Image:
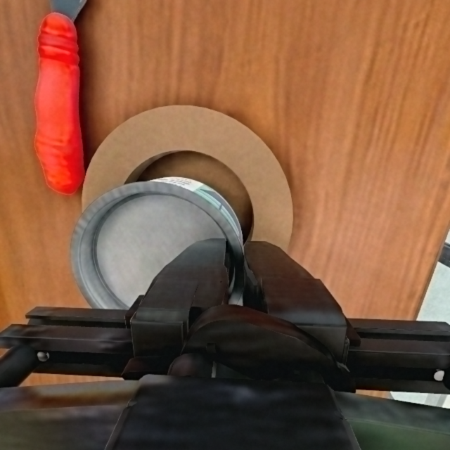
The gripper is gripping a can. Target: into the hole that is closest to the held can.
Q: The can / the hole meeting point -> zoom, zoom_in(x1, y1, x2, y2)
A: zoom_in(30, 100, 310, 380)
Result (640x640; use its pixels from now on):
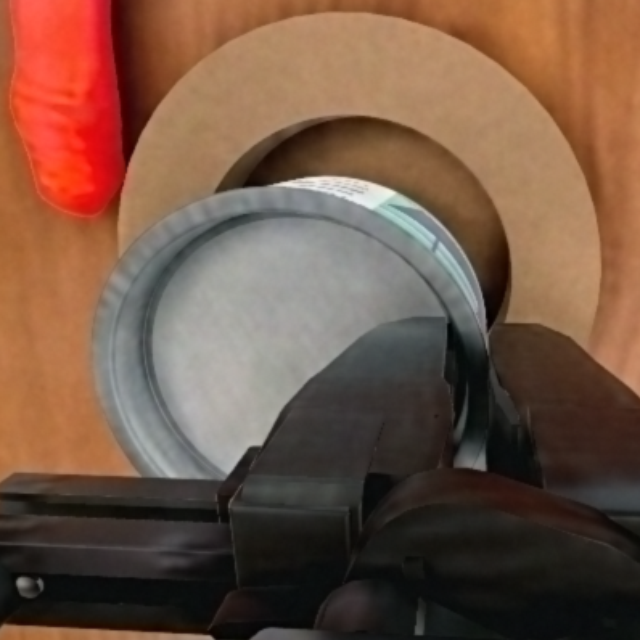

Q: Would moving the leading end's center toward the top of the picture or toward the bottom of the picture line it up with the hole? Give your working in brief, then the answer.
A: Leading end at (337, 325), hole at (353, 279)
Gap along the axis ≈ 1.9 mm
Pushed straight in, it lands at (339, 322)
Its miss has a component of 43.8 px toward the bottom of the picture
Scale that way ≈ 4.32 px/mm
Offset = 43.8 / 4.32 = 10.1 mm
So: Up

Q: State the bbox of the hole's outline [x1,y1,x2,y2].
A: [198, 115, 511, 420]

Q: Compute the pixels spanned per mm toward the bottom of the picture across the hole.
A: 4.4

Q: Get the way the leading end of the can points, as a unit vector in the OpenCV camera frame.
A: [0.07, -0.28, 0.96]

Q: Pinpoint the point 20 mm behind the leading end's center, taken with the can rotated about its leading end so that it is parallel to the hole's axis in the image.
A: (309, 363)
